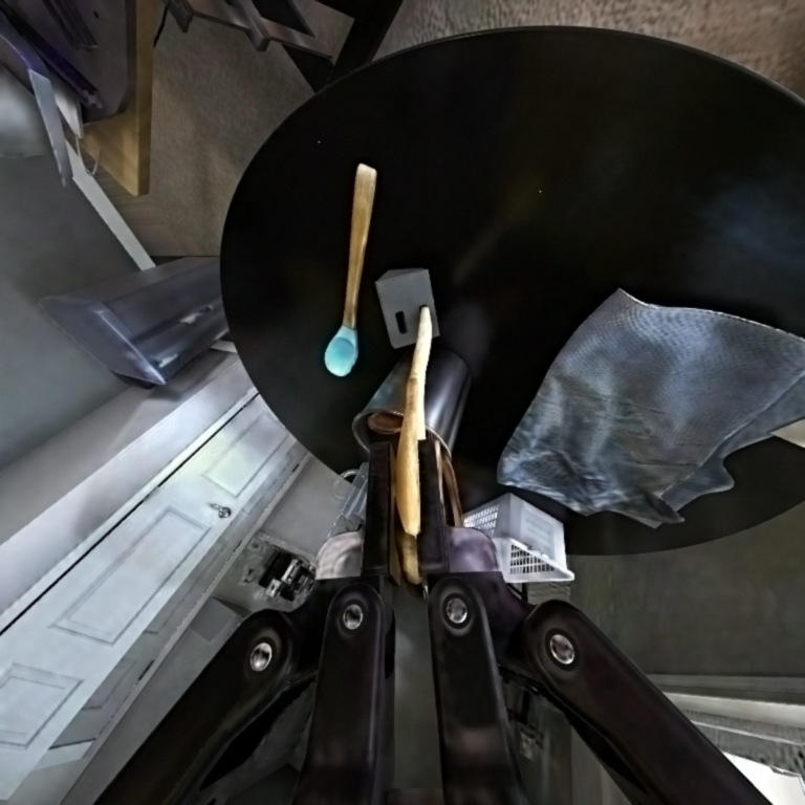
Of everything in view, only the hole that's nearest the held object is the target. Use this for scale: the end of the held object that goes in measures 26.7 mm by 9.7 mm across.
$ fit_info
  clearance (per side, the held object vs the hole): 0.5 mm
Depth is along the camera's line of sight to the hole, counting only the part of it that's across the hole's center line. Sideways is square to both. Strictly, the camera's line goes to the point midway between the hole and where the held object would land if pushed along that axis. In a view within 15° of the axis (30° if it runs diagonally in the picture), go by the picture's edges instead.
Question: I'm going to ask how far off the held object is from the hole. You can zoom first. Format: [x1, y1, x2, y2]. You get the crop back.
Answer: [390, 260, 500, 370]
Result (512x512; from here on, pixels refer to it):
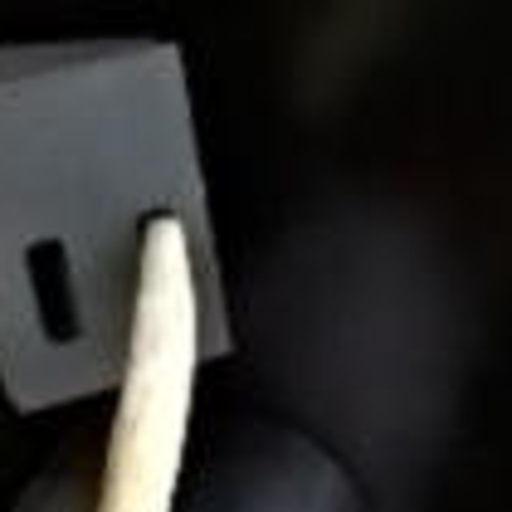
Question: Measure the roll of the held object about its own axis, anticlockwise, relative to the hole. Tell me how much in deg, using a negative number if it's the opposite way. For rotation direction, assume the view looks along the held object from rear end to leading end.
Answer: 0
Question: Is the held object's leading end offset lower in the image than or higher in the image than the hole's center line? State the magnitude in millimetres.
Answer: lower, 0.5 mm
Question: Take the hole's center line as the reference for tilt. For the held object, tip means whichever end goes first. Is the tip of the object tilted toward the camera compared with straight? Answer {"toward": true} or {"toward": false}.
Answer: {"toward": false}
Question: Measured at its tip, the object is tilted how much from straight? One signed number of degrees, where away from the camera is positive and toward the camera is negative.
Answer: +11°
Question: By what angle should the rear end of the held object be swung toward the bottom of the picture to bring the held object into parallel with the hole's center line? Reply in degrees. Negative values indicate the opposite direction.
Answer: -12
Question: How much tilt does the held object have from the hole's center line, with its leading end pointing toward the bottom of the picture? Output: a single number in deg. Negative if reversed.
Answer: -12
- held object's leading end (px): (170, 267)
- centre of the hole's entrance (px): (164, 262)
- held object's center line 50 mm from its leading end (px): (165, 320)
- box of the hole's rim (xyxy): [137, 208, 189, 313]
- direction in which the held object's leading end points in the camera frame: [0.10, -0.51, 0.85]
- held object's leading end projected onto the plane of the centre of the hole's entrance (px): (162, 263)
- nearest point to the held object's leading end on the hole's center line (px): (171, 266)
